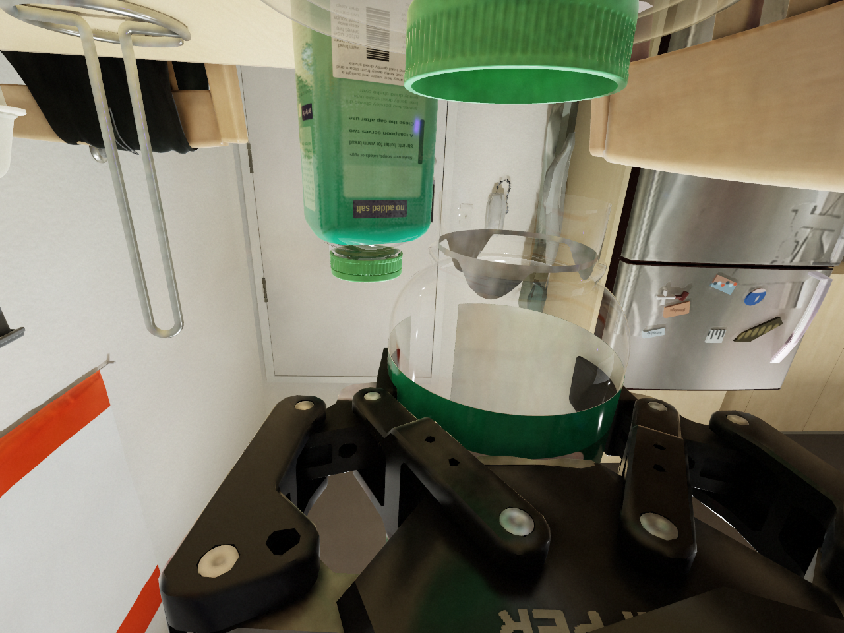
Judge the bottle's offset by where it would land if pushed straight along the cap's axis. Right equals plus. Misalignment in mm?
7 mm
